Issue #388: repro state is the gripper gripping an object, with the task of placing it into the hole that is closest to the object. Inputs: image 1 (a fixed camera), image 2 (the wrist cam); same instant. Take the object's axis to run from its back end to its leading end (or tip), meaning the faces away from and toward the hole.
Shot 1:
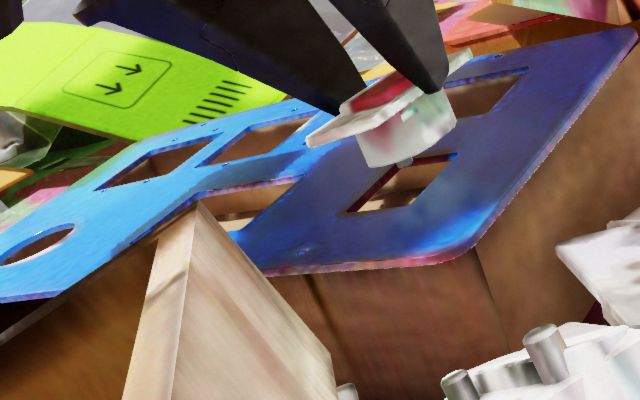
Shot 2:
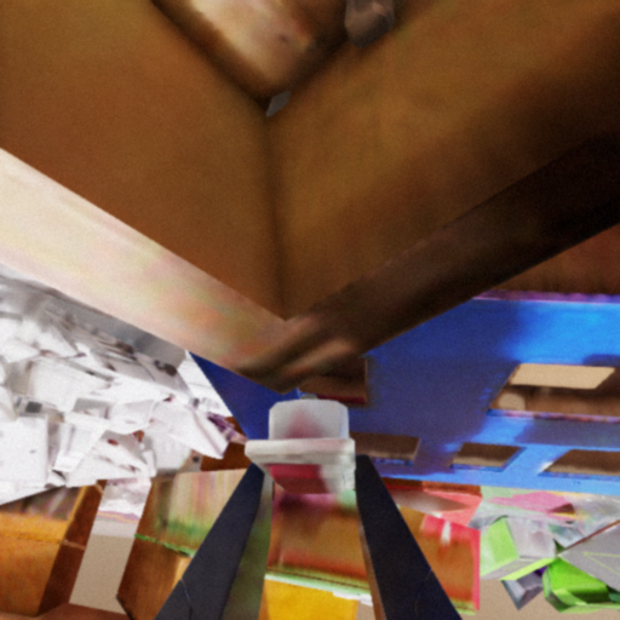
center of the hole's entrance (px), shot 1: (403, 182)
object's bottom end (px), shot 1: (418, 155)
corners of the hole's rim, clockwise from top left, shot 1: (344, 213), (399, 161), (460, 152), (409, 205)
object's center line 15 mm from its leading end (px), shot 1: (396, 104)
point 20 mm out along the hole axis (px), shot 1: (379, 114)
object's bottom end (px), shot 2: (310, 403)
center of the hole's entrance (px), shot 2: (329, 380)
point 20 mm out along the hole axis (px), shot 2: (321, 454)
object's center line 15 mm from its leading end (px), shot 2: (311, 459)
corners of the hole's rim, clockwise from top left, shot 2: (284, 352), (366, 357), (365, 403), (299, 398)
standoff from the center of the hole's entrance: 5.6 mm
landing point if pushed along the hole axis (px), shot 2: (313, 384)
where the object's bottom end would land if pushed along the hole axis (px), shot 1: (425, 174)
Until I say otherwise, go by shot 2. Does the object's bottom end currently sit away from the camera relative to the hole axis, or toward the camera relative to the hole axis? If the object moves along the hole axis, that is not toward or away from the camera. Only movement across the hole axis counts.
away
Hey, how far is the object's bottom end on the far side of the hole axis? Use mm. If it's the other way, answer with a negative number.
4.3
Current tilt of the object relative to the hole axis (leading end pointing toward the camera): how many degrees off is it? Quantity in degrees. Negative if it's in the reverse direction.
2
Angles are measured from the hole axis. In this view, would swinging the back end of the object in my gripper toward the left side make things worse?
No
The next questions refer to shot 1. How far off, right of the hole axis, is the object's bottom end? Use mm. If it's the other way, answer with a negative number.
6.1
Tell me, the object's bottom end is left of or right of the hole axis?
right
